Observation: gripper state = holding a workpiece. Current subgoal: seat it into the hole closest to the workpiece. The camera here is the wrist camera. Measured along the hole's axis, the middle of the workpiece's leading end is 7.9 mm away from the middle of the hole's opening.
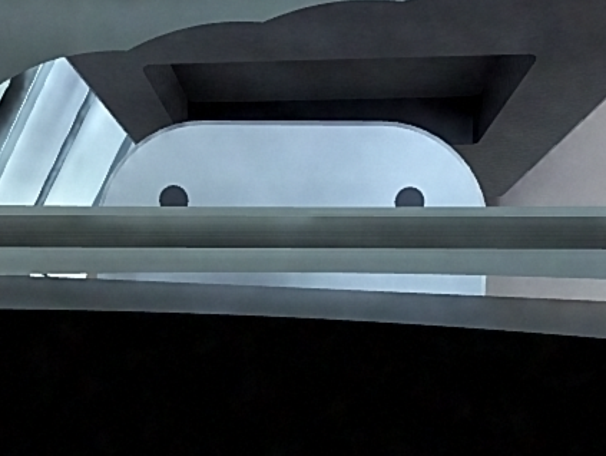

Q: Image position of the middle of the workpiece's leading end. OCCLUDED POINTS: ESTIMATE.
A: (291, 148)
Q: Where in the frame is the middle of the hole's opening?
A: (332, 110)
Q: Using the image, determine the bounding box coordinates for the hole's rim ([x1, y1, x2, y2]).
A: [139, 53, 541, 149]
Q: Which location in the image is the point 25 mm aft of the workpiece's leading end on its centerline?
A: (289, 265)
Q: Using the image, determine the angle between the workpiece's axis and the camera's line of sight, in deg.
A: 76°
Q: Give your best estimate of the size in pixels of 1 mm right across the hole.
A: 4.7
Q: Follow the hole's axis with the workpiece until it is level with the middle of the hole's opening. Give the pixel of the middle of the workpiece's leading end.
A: (292, 111)
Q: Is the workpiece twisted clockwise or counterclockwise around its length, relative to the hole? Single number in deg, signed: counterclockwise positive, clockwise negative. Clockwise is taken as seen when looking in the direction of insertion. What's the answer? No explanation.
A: -3
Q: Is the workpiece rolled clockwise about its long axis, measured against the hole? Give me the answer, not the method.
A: Yes
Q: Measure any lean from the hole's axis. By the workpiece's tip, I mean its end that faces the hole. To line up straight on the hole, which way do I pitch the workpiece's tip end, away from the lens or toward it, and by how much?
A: Away from the lens, 4°
